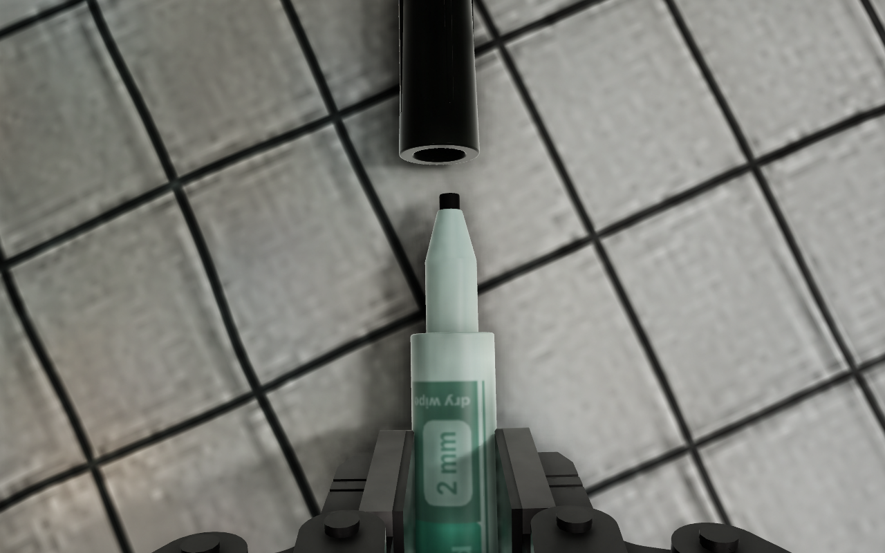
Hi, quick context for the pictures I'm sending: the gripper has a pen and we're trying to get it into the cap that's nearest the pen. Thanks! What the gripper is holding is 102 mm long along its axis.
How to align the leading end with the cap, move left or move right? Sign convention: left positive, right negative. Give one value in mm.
1.8

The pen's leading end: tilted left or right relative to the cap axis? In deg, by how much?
0°

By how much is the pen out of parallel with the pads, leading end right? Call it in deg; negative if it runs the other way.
0
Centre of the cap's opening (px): (439, 155)
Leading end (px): (449, 194)
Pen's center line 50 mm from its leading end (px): (454, 454)
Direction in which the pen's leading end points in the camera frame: [-0.02, -0.99, 0.11]
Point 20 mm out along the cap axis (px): (441, 255)
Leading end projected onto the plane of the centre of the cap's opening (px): (448, 155)
